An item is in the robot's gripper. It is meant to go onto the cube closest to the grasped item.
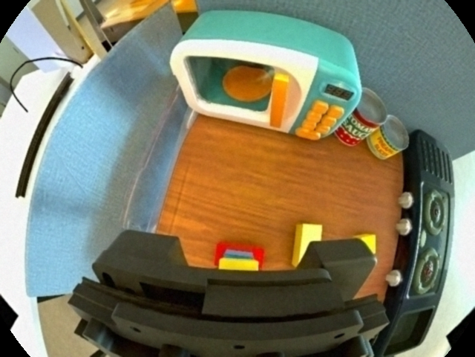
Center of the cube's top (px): [236, 269]
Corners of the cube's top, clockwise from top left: [223, 253], [254, 257], [250, 285], [219, 281]
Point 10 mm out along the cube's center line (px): [236, 272]
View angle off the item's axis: 7 deg
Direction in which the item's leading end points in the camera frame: [-0.01, 0.38, 0.92]

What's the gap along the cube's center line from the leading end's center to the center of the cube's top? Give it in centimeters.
Can't tell exactly when looking along the axis: about 0.00 to 1.30 cm. A look from the side would help.
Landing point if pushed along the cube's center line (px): [237, 271]

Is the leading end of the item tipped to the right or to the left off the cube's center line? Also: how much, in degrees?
Hard to tell from this view: probably between 25 deg left and 5 deg right. I'd look again from closer, or from another side.

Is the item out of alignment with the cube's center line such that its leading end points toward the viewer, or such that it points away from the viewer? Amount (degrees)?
Can't tell exactly from this view: probably between 12 deg toward and 18 deg away. I'd look again from closer, or from another side.
